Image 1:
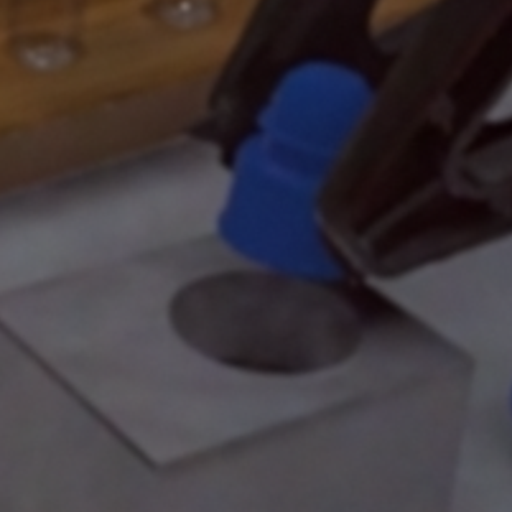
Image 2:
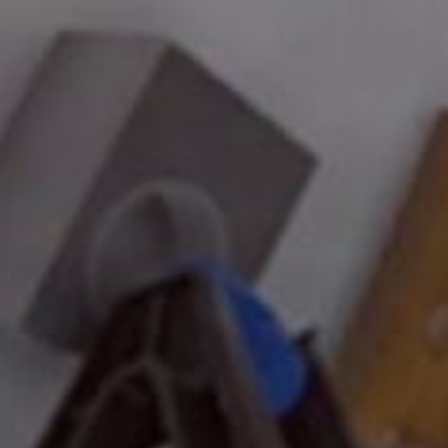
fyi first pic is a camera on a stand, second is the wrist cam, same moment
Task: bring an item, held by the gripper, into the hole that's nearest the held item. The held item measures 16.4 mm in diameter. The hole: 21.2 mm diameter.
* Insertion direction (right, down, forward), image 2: [-0.62, -0.28, 0.73]
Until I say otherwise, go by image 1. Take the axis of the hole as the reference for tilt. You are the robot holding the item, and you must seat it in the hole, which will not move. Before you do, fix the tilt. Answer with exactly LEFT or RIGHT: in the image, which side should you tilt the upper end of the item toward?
LEFT
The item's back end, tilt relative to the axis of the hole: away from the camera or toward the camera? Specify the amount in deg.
Away, 5°
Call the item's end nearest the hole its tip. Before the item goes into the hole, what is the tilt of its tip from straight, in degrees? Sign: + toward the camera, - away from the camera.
+5°
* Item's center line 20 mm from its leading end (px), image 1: (332, 76)
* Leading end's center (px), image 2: (190, 318)
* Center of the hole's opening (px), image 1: (264, 320)
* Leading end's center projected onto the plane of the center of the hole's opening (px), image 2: (158, 302)
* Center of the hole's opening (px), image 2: (160, 266)
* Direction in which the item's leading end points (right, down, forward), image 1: [-0.18, 0.92, 0.35]
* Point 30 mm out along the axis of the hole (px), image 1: (296, 73)
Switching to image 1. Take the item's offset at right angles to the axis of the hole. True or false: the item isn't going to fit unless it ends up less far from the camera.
True
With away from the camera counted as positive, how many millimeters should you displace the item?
-4.9 mm
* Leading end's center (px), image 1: (289, 241)
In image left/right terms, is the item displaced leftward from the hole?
No
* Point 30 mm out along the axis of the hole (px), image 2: (313, 334)
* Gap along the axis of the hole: 7.4 mm
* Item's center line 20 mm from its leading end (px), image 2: (279, 390)
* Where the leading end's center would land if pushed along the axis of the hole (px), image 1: (281, 299)
